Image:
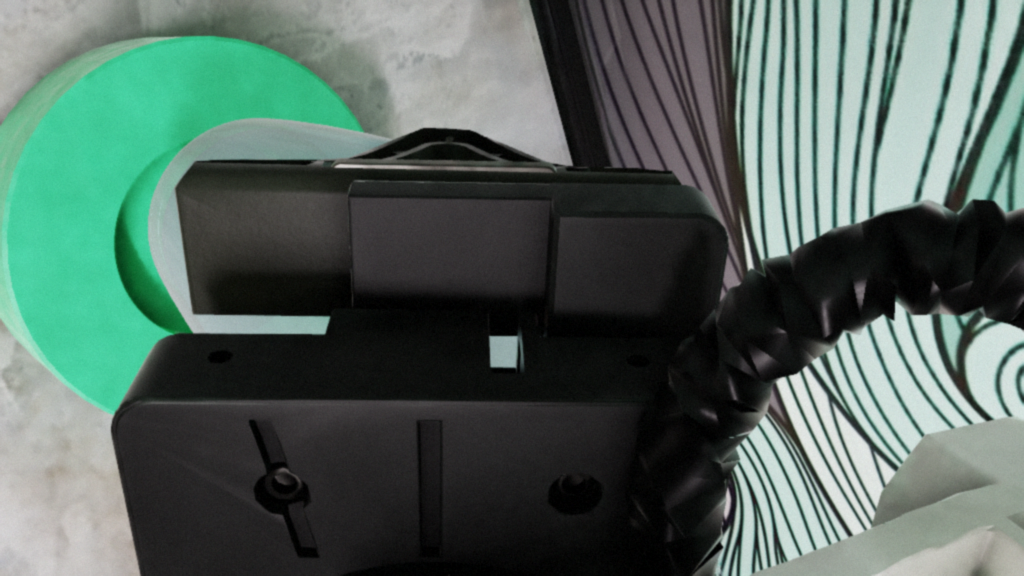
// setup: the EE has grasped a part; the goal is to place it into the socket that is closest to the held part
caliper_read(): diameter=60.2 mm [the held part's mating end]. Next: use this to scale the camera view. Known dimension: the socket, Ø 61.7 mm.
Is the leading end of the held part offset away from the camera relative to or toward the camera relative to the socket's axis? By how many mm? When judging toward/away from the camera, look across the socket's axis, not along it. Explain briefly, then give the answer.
Leading end at (246, 216), socket at (221, 240)
Gap along the axis ≈ 20.4 mm
Pushed straight in, it lands at (216, 207)
Its miss has a component of 15.2 px toward the camera
Scale that way ≈ 3.22 px/mm
Offset = 15.2 / 3.22 = 4.7 mm
So: toward, 4.7 mm
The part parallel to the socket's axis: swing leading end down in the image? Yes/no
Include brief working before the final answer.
Leading end at (246, 216)
10 mm back along its center line: (263, 228)
If it were straight, that would be at (262, 221)
The difference has a component of 5.7 px down in the image
At about 3.7 px/mm, that's 5.7 / 3.7 = 1.5 mm
Its back end leans asin(1.5 / 10) = 9° that way, so its leading end points up in the image
So: yes
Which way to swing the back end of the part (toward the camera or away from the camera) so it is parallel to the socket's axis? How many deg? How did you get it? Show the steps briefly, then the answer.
If it were straight, the part would be seen about 26° from end-on
It's seen about 32° from end-on
Its back end leans 32 - 26 = 6° away from the camera, so its leading end points toward the camera
So: toward, 6 degrees
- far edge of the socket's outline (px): (308, 268)
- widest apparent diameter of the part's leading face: 203 px
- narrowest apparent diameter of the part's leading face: 178 px
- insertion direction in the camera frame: [-0.65, -0.19, 0.74]
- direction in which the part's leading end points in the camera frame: [-0.65, -0.35, 0.67]
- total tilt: 10 degrees
